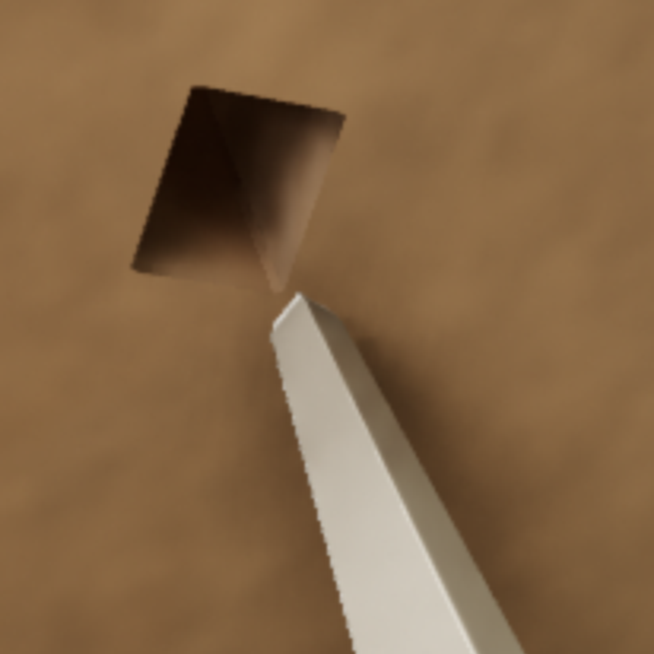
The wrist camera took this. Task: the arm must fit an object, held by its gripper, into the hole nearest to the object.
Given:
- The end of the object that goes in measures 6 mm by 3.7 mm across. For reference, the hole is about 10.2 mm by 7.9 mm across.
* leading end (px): [301, 316]
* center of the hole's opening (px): [238, 192]
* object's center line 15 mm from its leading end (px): [378, 508]
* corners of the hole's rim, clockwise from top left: [192, 84], [347, 113], [282, 294], [129, 271]
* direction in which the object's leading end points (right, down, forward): [-0.26, -0.34, 0.90]
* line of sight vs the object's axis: 35.4 degrees
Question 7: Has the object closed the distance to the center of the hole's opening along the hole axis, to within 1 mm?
yes
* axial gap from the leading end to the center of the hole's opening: 0.6 mm
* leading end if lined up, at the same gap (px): [240, 198]
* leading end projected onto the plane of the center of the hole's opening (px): [299, 310]
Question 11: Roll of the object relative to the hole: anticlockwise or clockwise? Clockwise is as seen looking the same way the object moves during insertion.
clockwise
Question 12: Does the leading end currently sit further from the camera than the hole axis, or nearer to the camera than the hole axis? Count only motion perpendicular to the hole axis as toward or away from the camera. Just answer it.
further
